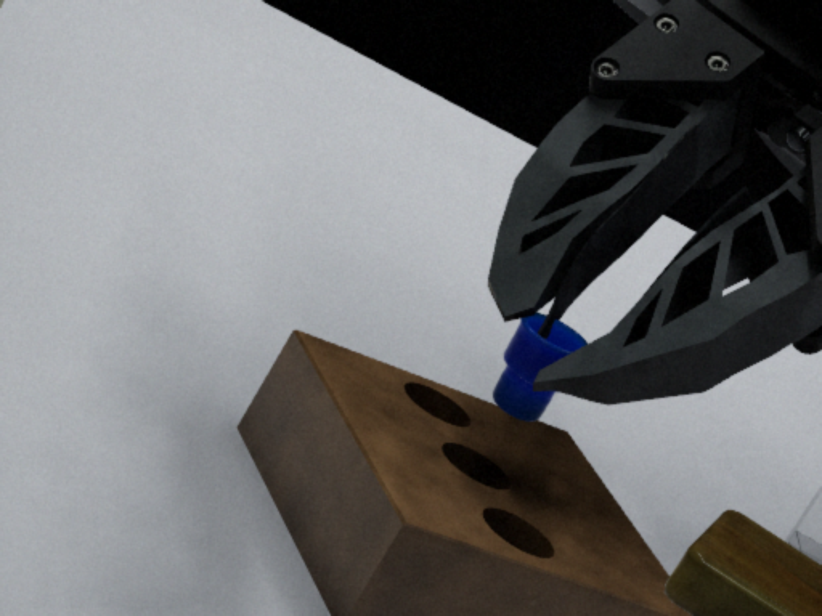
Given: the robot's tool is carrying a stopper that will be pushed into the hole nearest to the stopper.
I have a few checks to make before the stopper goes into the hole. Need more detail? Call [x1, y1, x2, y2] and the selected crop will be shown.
[360, 280, 610, 530]
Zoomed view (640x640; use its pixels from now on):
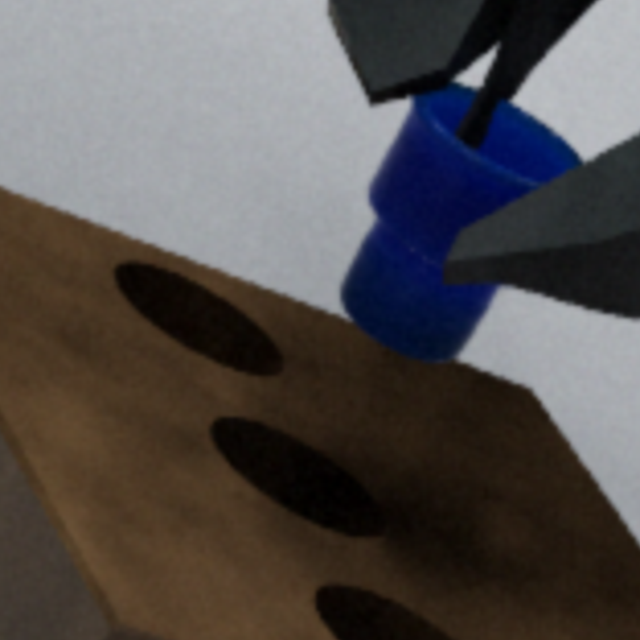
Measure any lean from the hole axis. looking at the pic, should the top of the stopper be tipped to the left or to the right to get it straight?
right
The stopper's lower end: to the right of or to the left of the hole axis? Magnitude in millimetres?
0 mm
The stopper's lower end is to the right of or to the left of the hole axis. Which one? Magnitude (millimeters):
0 mm
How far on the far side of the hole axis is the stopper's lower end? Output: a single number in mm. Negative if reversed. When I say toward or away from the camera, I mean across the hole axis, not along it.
1
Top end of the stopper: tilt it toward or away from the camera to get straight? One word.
away
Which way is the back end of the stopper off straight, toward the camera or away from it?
Toward the camera, by 4°.
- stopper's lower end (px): (395, 329)
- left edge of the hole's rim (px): (211, 422)
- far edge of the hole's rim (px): (315, 449)
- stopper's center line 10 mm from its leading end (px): (449, 231)
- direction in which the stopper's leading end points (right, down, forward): [-0.44, 0.83, 0.35]
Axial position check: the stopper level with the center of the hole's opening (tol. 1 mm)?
no
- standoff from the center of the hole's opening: 15 mm
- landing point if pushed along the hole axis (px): (304, 476)
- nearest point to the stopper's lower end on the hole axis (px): (389, 329)
